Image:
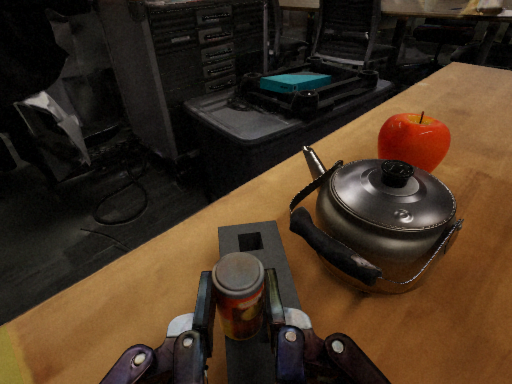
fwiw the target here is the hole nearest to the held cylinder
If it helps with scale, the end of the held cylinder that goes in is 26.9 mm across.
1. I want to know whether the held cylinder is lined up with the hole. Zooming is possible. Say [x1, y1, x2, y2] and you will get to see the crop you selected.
[150, 234, 300, 384]
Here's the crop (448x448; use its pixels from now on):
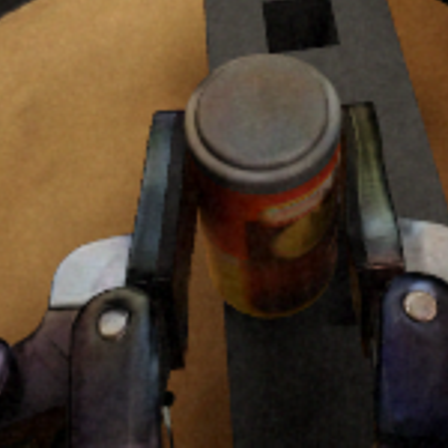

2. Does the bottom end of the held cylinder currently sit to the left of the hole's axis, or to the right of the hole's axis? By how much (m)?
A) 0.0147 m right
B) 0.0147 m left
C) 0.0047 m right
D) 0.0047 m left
B

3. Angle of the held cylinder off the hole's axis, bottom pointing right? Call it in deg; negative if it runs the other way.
-1
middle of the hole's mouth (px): [343, 260]
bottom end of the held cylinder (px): [272, 254]
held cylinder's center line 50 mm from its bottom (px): [262, 109]
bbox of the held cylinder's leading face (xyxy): [208, 196, 336, 319]
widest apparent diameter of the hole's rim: 130 px
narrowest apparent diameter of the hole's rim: 124 px
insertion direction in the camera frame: [0.02, 0.79, 0.61]
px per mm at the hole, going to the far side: 4.5
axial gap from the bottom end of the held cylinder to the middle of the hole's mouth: 0.0055 m
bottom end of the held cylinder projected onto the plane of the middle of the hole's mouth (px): [274, 267]
